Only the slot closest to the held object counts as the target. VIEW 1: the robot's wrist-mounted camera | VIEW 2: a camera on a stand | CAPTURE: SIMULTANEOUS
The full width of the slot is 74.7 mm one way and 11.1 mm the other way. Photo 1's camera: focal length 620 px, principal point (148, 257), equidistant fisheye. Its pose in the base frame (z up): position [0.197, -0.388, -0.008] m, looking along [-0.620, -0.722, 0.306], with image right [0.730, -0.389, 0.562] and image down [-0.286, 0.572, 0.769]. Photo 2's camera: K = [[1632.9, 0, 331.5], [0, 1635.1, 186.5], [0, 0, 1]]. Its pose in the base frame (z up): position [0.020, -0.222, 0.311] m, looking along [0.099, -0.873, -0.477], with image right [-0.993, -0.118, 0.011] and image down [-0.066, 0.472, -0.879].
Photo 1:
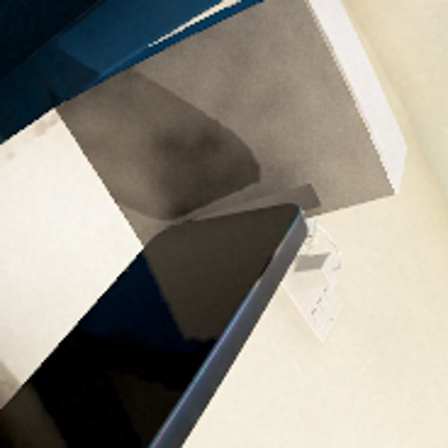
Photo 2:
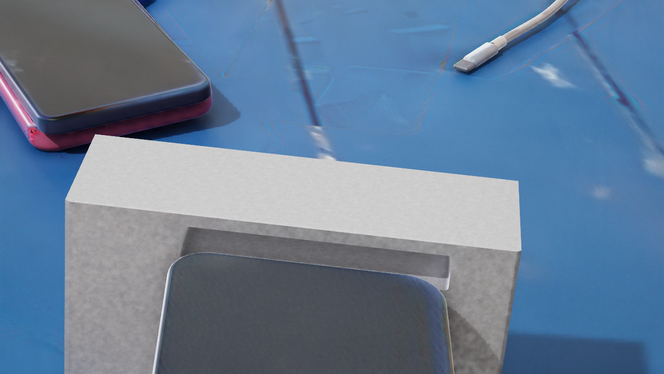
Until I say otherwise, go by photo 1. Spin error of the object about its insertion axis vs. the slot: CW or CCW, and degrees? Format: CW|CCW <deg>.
CW 3
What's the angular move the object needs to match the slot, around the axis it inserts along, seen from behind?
3 degrees counterclockwise
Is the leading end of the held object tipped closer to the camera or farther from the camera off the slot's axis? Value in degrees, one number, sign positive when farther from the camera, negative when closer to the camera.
-3
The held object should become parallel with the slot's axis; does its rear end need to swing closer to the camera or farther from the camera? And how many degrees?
closer, 3°
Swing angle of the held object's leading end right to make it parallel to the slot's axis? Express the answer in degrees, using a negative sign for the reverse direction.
-4
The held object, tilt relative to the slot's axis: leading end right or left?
right
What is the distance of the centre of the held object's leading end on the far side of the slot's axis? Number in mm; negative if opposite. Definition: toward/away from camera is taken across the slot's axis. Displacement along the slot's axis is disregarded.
-2.1
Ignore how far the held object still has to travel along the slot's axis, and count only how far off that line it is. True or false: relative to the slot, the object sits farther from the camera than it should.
False
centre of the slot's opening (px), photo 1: (238, 217)
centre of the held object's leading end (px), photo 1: (234, 223)
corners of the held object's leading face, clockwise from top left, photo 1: (171, 224), (295, 200), (305, 223), (181, 243)
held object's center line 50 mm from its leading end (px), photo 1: (178, 298)
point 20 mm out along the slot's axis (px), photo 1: (223, 244)
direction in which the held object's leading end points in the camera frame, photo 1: [0.50, -0.57, 0.65]
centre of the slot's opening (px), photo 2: (314, 258)
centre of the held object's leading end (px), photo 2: (306, 277)
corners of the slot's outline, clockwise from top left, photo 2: (179, 225), (452, 256), (448, 290), (178, 260)
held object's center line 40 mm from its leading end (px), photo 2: (304, 367)
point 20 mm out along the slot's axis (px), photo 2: (307, 297)
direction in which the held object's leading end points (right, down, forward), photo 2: [0.00, -0.51, 0.86]
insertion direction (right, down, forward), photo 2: [0.08, -0.47, 0.88]
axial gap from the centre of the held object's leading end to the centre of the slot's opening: 7.8 mm
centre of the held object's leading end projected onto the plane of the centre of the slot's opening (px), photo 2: (308, 262)
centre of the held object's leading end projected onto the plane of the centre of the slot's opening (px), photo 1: (240, 213)
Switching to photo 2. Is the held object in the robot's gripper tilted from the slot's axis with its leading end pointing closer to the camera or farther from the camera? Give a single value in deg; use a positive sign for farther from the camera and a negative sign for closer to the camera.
-1
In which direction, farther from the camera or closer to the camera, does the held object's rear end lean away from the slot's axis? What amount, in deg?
farther, 1°
